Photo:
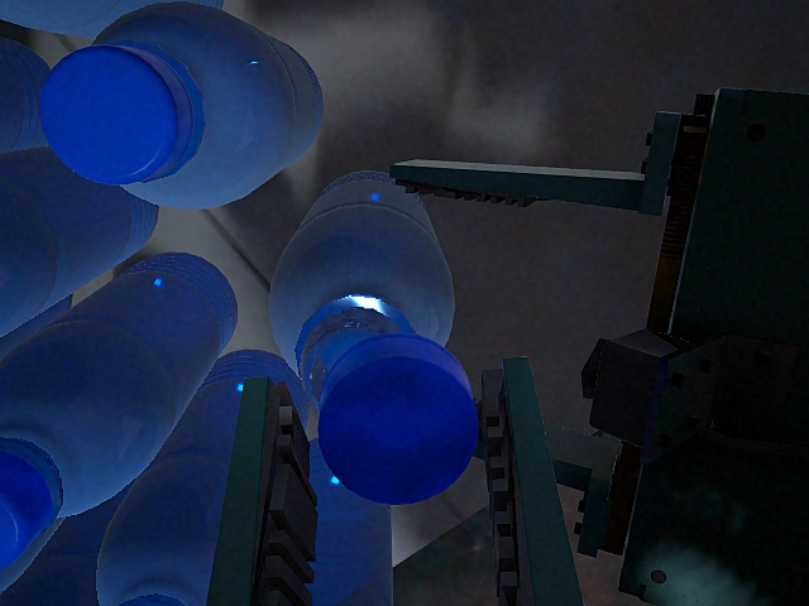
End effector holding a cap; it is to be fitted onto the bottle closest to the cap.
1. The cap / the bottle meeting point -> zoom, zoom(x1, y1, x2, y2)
zoom(270, 170, 570, 470)
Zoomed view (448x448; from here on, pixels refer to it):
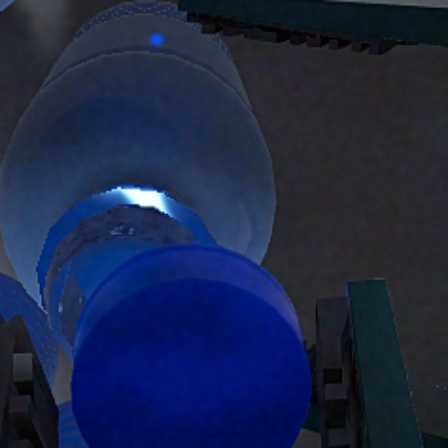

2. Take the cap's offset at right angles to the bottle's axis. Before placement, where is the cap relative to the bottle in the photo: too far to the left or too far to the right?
It's too far to the right.

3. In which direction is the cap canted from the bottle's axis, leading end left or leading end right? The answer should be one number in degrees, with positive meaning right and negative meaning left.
-1

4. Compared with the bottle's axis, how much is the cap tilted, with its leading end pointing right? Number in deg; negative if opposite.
-1

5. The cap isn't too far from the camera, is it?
No, it isn't.

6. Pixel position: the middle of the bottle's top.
(127, 312)

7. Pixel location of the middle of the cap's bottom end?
(188, 350)

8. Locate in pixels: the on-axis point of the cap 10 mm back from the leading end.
(191, 385)

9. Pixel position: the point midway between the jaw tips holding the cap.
(182, 353)

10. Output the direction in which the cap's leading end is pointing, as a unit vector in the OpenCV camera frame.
[-0.04, -0.28, 0.96]

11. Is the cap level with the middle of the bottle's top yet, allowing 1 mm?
No

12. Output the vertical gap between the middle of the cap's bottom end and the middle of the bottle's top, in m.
0.029

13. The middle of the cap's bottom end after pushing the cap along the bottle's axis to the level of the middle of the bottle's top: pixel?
(185, 274)

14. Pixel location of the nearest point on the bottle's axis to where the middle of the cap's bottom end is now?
(119, 394)
